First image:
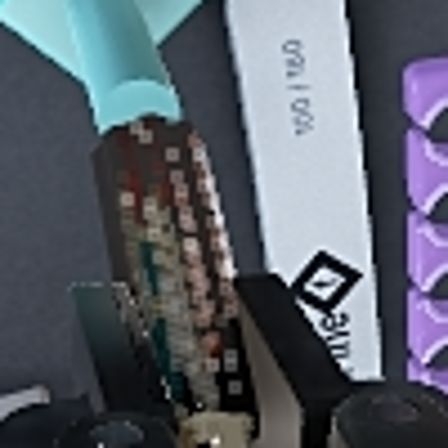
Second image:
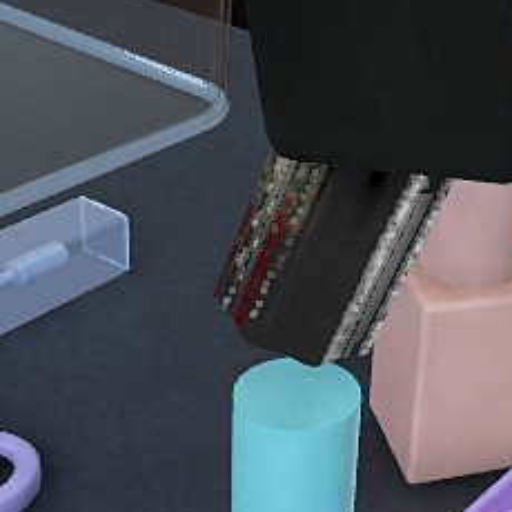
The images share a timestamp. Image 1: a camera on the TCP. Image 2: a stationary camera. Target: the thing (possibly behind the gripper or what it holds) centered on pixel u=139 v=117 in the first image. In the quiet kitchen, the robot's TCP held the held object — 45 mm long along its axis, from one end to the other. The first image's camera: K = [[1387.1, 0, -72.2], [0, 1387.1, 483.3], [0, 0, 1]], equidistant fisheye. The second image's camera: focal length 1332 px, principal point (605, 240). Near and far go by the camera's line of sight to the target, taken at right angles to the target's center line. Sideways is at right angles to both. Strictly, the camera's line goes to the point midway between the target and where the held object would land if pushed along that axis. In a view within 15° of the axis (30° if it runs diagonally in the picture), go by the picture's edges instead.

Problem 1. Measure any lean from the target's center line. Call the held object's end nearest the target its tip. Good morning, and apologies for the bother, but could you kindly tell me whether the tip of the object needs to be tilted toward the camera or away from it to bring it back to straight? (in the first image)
Away
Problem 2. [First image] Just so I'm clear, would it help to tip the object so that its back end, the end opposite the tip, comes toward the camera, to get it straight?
Yes
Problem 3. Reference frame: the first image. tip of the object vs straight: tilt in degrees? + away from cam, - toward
-19°
